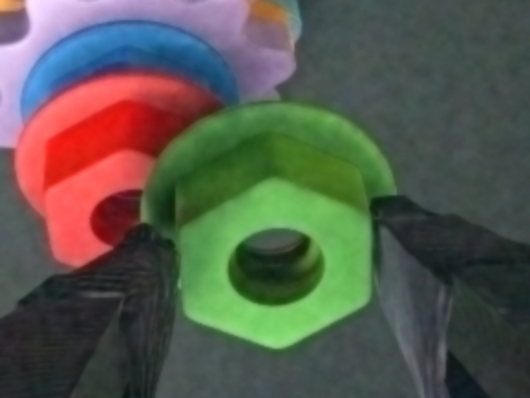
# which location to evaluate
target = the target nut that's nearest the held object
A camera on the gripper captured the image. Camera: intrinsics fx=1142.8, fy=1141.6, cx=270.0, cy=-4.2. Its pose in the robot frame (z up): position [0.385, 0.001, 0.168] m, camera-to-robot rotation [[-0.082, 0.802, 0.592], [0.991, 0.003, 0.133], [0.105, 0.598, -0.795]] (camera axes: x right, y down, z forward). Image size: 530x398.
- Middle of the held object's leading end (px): (268, 205)
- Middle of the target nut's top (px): (133, 222)
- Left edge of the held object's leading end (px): (140, 215)
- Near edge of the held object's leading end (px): (264, 96)
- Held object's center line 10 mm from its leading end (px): (274, 252)
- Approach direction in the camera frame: [-0.10, -0.60, 0.79]
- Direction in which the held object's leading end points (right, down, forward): [-0.08, -0.44, 0.90]
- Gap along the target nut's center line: 4.7 mm
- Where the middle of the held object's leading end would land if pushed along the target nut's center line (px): (265, 180)
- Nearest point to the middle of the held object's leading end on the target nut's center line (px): (134, 248)

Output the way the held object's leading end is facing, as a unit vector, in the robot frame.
[0.19, 0.04, -0.98]

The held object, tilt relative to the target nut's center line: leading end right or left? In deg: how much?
Right, 1 degree

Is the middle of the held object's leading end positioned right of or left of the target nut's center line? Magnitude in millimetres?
Right, 18.7 mm

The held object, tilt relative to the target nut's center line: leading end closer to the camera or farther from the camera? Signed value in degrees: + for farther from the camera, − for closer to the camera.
+11

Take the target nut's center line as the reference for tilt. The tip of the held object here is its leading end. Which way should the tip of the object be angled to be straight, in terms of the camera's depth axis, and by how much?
Toward the camera, 11°

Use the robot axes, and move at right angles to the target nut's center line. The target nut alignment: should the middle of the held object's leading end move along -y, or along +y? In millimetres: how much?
-y, 18.1 mm

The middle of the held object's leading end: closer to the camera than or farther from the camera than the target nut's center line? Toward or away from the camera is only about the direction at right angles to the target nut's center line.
Closer

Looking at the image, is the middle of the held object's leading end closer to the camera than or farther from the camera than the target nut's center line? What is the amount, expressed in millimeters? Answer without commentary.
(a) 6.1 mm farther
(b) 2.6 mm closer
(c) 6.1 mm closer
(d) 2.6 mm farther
c

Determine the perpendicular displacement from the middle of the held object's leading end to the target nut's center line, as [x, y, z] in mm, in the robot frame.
[7.8, -18.1, 0.0]

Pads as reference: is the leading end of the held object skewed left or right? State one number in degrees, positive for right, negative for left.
-1

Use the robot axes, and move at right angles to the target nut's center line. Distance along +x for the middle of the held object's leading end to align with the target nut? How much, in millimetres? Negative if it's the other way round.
+7.8
